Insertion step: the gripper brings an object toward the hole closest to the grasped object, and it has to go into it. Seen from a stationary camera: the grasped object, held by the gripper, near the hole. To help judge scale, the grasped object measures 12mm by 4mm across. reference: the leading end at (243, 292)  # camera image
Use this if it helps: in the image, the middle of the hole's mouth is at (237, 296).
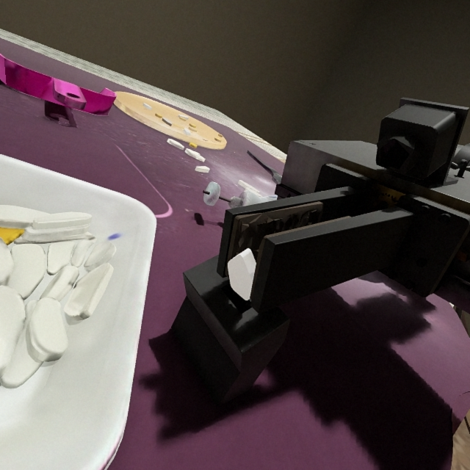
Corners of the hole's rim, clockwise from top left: (220, 288), (233, 281), (254, 305), (241, 314)
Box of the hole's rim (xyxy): [220, 281, 254, 314]
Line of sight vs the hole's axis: 33.9°
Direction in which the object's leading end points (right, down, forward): [0.00, 0.73, 0.68]
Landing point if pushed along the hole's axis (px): (242, 302)

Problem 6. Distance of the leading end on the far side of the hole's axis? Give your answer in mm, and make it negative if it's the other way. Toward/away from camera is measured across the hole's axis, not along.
-2.4

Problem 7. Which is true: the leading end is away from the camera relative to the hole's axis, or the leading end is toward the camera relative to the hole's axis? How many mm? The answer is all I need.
Toward, 2.4 mm

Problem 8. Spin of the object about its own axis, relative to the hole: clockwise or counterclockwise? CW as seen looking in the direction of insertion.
Counterclockwise

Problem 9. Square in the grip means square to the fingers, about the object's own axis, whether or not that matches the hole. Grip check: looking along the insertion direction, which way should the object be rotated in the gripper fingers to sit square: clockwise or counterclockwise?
Clockwise
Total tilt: 1.8°
